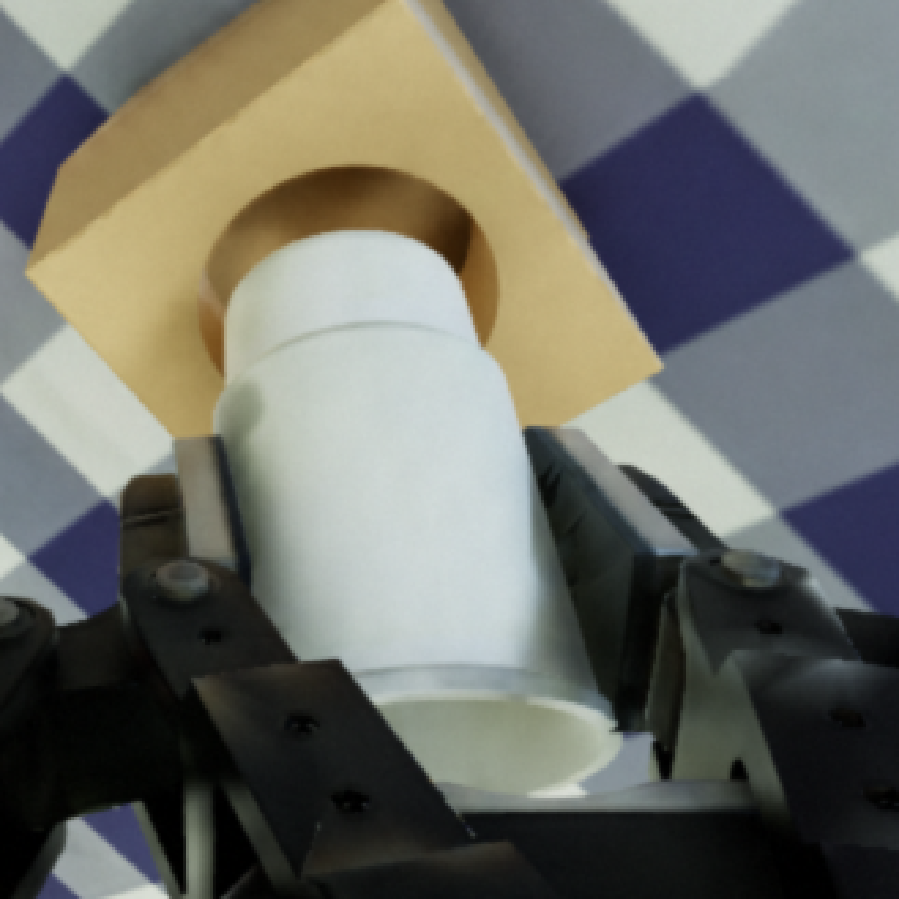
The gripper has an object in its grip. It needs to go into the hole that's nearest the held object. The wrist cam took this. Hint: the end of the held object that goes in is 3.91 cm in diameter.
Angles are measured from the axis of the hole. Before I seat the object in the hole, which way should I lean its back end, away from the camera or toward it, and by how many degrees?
Toward the camera, by 26 degrees.

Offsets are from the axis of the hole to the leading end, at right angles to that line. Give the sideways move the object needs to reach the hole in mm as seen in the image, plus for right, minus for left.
+0.7 mm

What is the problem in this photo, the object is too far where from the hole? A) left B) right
A

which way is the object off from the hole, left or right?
left

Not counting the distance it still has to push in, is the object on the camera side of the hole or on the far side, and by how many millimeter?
On the camera side, 5.8 mm.

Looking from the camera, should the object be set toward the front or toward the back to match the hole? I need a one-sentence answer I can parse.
It should be set toward the back.

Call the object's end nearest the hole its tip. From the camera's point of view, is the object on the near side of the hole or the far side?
The near side.
